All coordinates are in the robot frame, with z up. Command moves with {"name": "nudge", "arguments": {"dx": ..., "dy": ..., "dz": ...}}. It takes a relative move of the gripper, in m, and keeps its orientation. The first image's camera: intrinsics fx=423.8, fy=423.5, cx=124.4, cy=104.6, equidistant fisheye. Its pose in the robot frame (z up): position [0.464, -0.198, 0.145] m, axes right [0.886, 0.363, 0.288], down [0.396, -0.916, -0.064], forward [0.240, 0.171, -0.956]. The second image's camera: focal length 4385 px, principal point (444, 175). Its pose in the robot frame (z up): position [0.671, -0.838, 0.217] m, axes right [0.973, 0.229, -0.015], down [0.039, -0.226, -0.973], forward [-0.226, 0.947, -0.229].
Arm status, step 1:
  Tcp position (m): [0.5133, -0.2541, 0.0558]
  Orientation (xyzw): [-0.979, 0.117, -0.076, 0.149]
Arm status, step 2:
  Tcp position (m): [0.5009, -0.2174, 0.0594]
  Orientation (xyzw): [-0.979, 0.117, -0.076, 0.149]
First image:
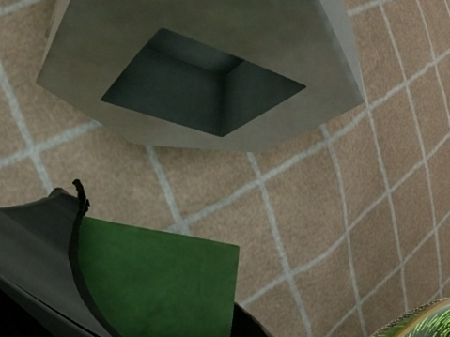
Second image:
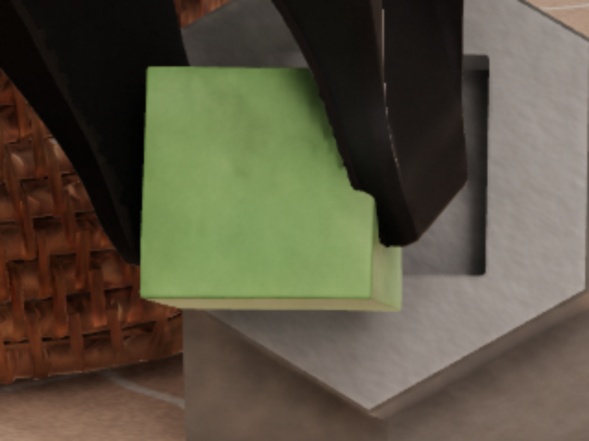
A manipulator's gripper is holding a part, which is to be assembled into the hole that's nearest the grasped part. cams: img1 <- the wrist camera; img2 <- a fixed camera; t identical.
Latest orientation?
[-0.979, 0.117, -0.076, 0.149]
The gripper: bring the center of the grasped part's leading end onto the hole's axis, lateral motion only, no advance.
{"name": "nudge", "arguments": {"dx": 0.0078, "dy": 0.0039, "dz": 0.0087}}
